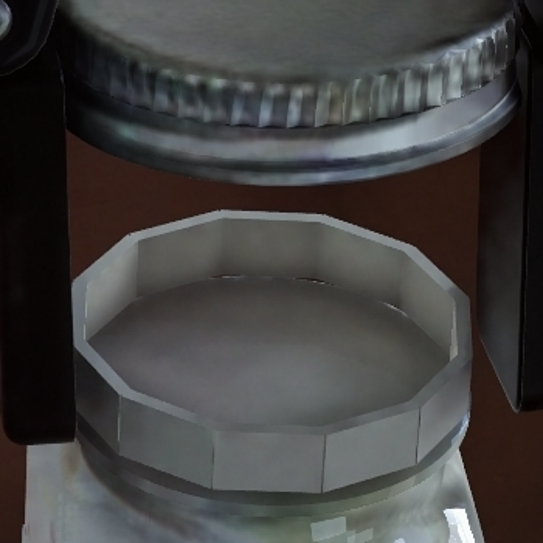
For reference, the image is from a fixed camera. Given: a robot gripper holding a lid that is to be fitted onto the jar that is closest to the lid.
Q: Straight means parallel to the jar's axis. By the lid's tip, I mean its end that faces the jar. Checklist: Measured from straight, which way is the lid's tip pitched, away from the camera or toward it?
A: The tip is pitched 5° toward the camera.
